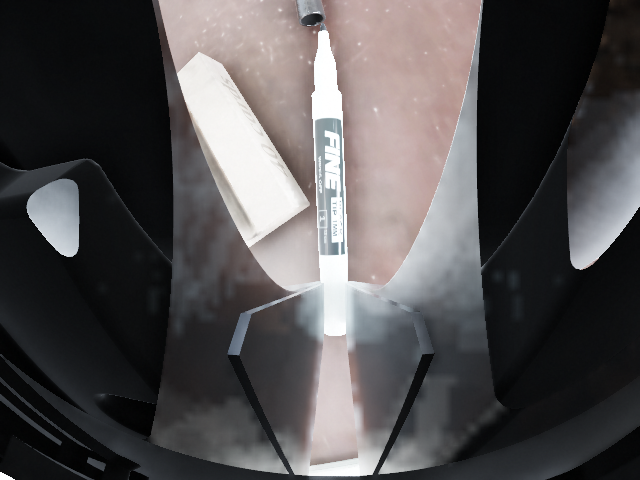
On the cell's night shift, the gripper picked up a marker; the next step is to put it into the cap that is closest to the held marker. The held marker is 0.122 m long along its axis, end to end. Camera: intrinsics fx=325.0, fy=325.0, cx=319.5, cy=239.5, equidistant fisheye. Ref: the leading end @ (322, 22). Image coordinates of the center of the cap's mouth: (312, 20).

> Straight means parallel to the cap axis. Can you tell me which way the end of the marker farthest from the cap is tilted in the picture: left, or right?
Left
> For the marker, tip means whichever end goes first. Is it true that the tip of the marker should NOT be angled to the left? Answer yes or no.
no
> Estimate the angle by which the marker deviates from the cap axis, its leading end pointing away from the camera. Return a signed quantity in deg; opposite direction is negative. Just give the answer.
4
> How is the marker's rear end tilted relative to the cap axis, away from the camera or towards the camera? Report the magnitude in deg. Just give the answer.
4° towards
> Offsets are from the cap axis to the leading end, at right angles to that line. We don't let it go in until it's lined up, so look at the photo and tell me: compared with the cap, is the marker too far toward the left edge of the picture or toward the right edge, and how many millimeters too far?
Toward the right edge, 3.9 mm
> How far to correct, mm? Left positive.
3.9 mm
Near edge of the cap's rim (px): (310, 14)
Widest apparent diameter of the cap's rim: 22 px
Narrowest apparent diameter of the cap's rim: 11 px
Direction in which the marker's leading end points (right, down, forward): [-0.04, -1.00, -0.05]
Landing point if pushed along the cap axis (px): (321, 18)
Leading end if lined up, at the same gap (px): (313, 24)
